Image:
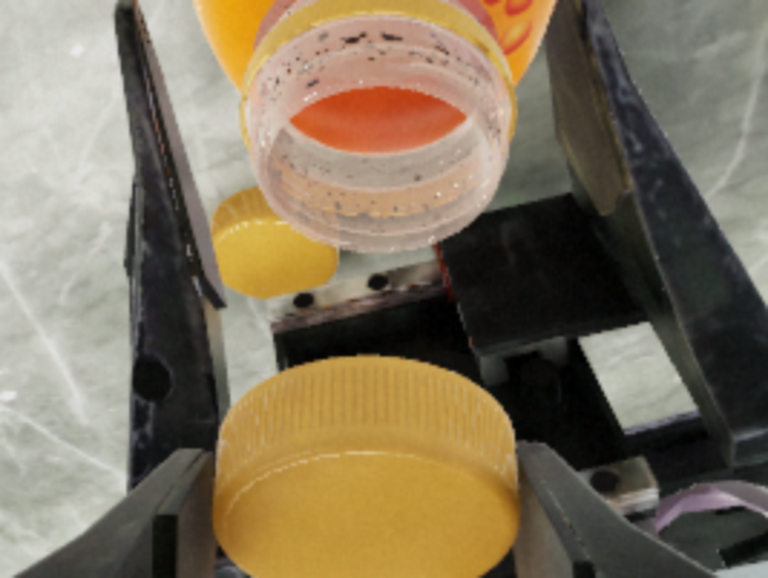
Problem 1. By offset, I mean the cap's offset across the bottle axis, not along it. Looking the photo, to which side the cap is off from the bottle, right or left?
Left

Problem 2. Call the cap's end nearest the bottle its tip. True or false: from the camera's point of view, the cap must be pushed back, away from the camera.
False

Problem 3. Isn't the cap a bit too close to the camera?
No

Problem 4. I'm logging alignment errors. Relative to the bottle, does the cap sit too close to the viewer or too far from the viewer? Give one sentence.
It sits too far from the viewer.

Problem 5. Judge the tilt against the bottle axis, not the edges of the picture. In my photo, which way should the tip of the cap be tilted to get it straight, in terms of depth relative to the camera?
Toward the camera

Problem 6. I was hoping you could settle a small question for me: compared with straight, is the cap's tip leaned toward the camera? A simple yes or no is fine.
No
